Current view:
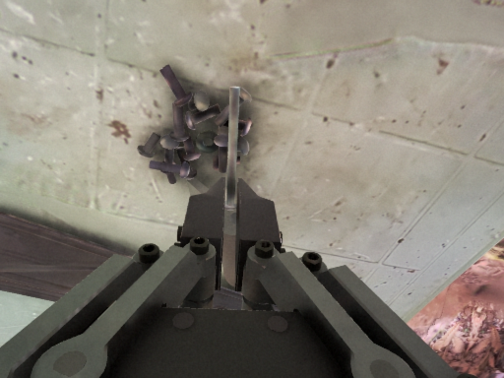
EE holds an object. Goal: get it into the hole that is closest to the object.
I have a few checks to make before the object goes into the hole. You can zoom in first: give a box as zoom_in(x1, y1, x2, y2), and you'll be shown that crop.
zoom_in(170, 150, 280, 260)
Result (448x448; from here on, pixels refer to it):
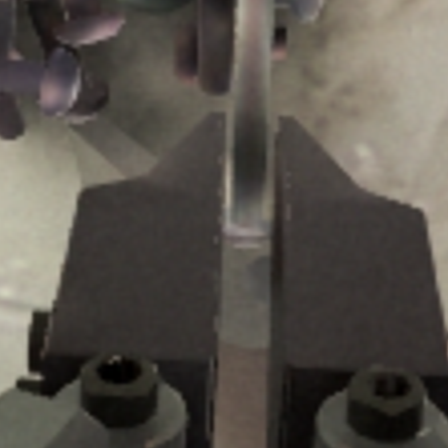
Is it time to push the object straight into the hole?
No. Swing the object's rear end 7.7° left, pivoting on its leading end. Shift the object 2.8 mm right. Then push it straight in.
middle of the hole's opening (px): (275, 278)
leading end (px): (245, 237)
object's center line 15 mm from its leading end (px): (248, 134)
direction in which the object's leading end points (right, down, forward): [-0.06, 0.78, 0.63]
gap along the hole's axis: 7.2 mm
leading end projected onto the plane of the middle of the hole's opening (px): (251, 281)
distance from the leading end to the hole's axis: 2.8 mm
